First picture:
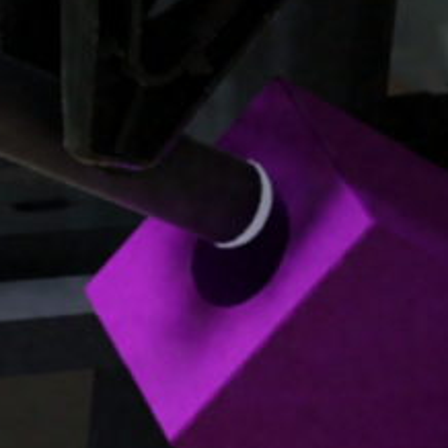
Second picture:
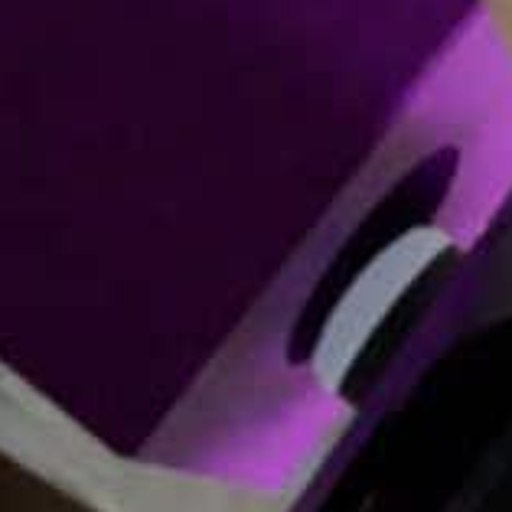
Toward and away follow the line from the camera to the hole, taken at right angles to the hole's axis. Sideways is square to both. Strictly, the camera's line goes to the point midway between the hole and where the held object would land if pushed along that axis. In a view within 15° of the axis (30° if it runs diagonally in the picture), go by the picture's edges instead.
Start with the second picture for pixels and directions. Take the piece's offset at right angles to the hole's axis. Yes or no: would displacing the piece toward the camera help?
No
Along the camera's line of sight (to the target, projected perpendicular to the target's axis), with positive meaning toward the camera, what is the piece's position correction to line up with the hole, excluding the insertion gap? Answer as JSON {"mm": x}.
{"mm": -4.6}
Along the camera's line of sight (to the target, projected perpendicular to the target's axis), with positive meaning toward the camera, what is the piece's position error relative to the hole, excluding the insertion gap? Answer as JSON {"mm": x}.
{"mm": 4.6}
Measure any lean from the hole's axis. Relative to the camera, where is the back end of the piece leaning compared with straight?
Away from the camera
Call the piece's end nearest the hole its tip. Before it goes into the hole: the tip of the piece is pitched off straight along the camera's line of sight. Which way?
Toward the lens
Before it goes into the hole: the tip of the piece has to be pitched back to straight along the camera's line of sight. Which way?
Away from the lens
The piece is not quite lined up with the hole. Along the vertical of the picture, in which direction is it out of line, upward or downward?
Downward
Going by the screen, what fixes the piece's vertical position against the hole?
Bring it higher
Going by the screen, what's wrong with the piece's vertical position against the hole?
It's low
